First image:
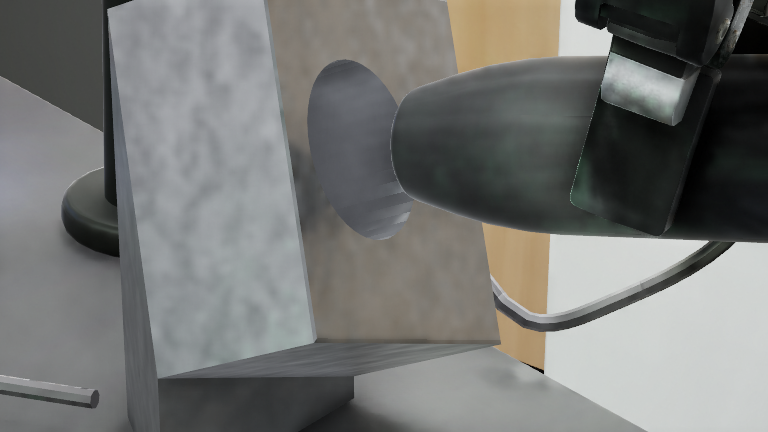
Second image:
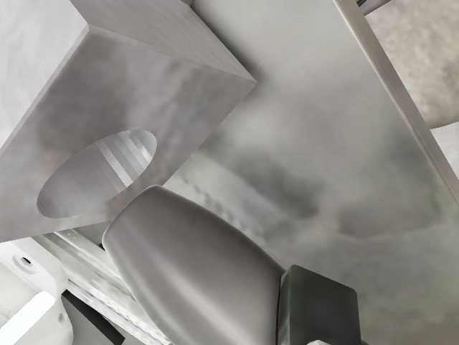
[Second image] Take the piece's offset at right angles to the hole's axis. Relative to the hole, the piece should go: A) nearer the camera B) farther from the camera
A
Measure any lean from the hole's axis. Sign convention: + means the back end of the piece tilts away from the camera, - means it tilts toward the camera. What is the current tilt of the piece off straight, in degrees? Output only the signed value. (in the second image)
+8
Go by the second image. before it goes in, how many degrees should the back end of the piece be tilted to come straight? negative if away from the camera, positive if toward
+8°
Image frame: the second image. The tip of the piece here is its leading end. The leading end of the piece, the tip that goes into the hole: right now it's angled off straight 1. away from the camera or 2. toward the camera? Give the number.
2
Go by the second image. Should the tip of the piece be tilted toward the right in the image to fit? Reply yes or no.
yes
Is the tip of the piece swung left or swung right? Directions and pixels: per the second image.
It's swung left.
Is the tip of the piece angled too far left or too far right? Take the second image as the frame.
Too far left
